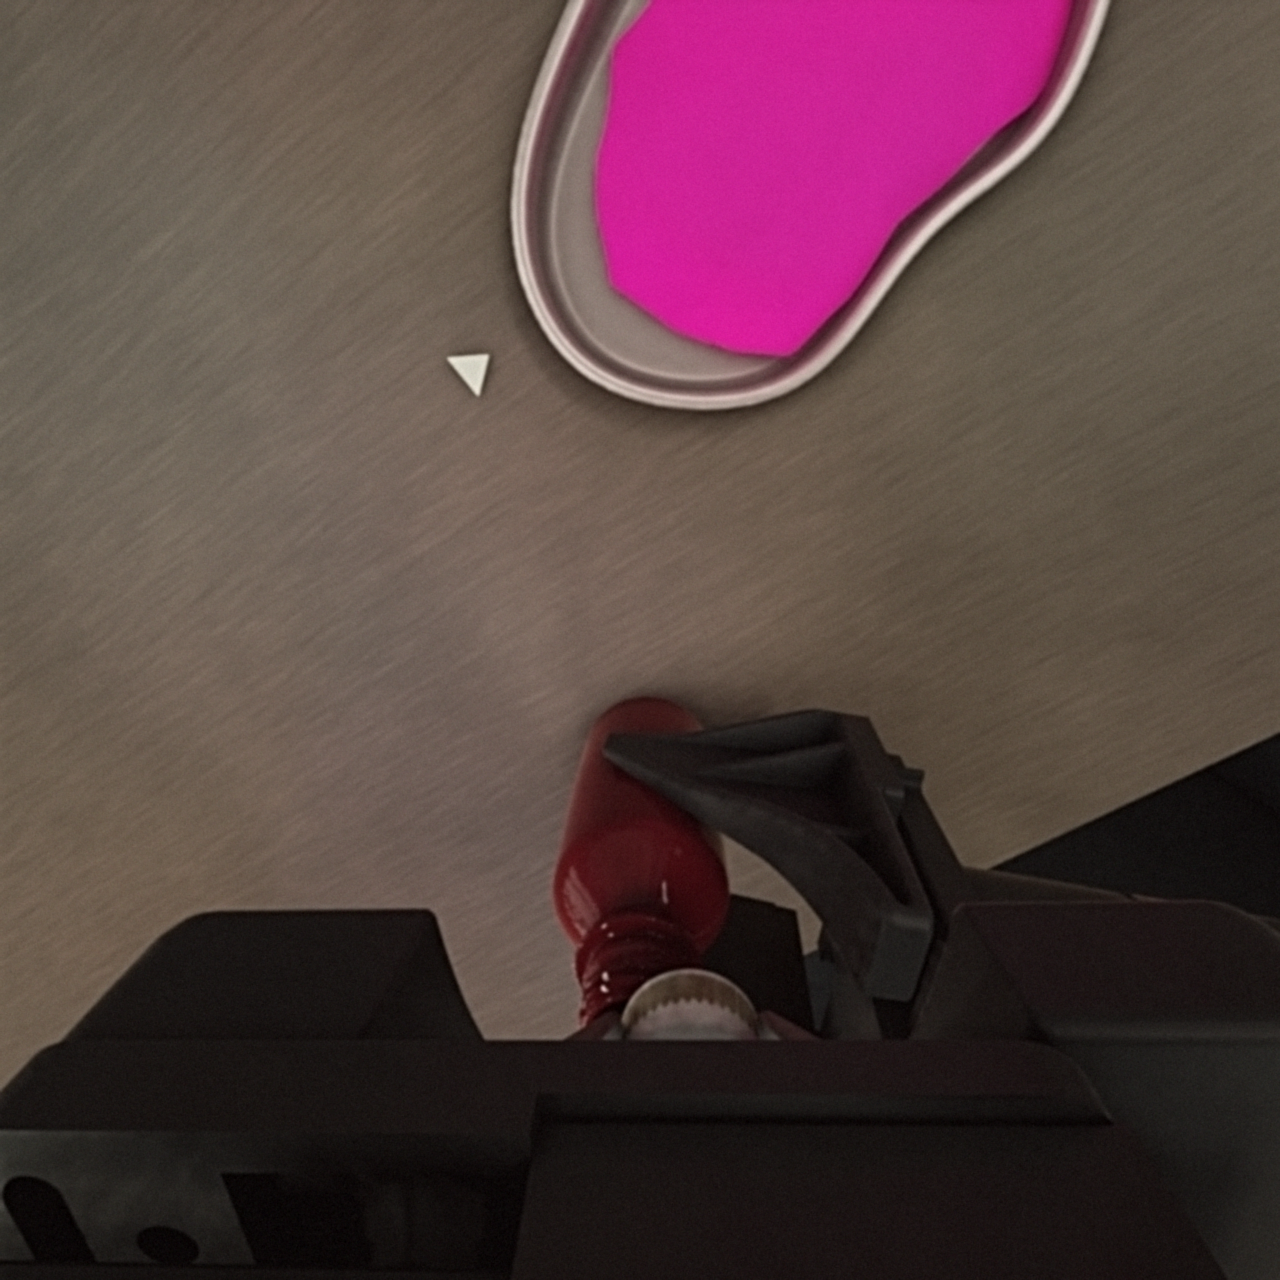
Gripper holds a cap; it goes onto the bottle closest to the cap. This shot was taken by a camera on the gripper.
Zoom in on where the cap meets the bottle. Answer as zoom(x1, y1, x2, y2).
zoom(500, 780, 860, 1140)
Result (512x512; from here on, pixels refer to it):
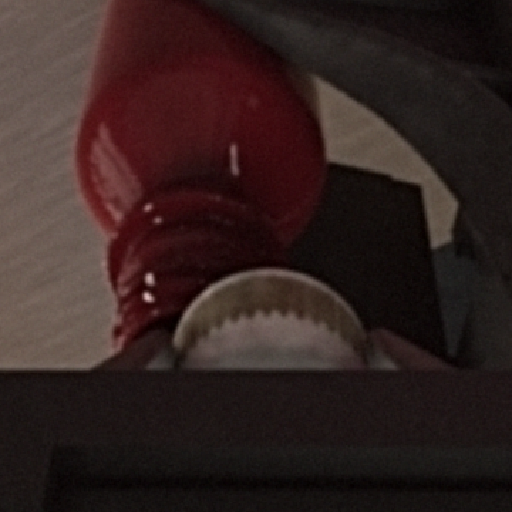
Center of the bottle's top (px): (191, 362)
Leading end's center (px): (269, 359)
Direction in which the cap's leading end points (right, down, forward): [0.03, -0.12, 0.99]
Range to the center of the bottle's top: 18.3 cm
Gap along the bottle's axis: 6.8 mm
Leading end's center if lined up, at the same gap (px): (189, 400)
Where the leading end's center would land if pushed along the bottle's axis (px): (268, 323)

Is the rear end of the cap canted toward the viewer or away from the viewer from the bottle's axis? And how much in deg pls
Toward, 12°

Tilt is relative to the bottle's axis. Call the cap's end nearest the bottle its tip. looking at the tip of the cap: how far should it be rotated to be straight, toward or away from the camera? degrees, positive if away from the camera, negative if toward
-12°

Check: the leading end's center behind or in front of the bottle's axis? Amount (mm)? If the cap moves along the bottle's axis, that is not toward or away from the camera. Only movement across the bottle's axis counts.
In front, 8.8 mm

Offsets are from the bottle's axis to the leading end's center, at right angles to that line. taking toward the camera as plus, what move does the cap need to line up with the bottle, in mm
-8.8 mm
